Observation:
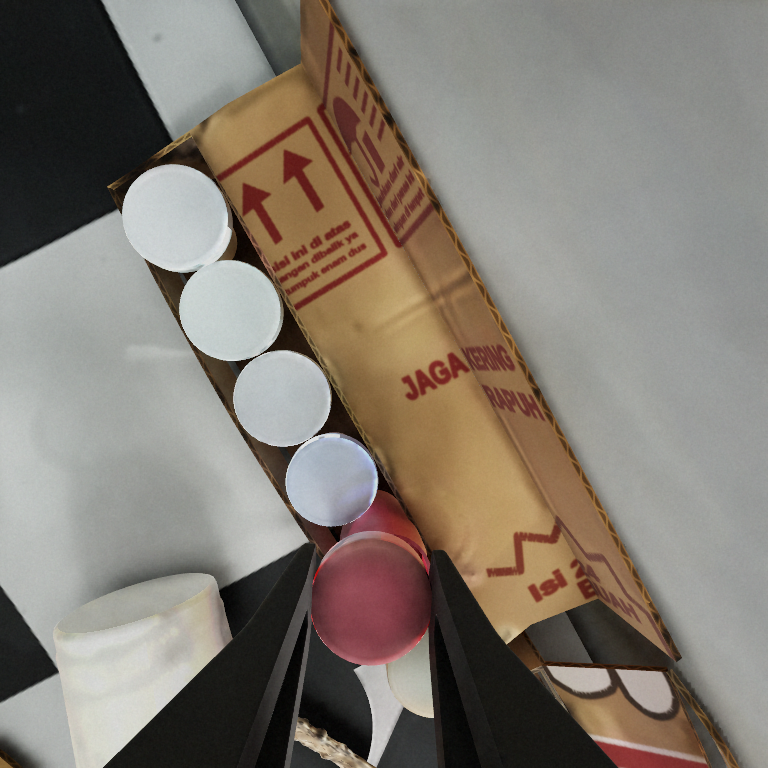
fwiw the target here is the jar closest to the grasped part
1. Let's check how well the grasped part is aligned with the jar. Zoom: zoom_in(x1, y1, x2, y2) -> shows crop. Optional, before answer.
zoom_in(250, 460, 490, 700)
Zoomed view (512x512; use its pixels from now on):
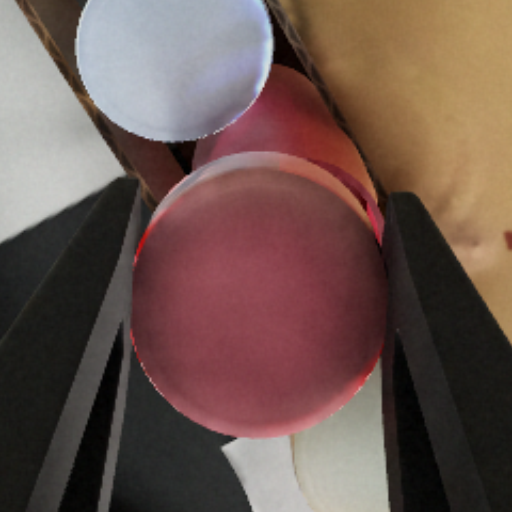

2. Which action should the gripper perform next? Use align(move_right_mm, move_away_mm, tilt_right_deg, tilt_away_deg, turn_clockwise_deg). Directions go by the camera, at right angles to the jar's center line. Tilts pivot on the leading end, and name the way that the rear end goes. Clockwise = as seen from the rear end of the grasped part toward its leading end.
align(4.7, 0.9, 3, 10, 0)
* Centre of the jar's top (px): (292, 251)
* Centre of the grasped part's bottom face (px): (259, 277)
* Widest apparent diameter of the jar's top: 195 px
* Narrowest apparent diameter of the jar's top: 183 px
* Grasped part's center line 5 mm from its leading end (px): (259, 291)
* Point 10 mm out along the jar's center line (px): (301, 290)
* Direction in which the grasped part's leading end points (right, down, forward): [-0.02, 0.09, 1.00]
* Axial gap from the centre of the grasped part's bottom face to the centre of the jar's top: 6.6 mm
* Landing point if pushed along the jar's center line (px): (256, 252)
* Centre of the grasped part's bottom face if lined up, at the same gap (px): (298, 276)
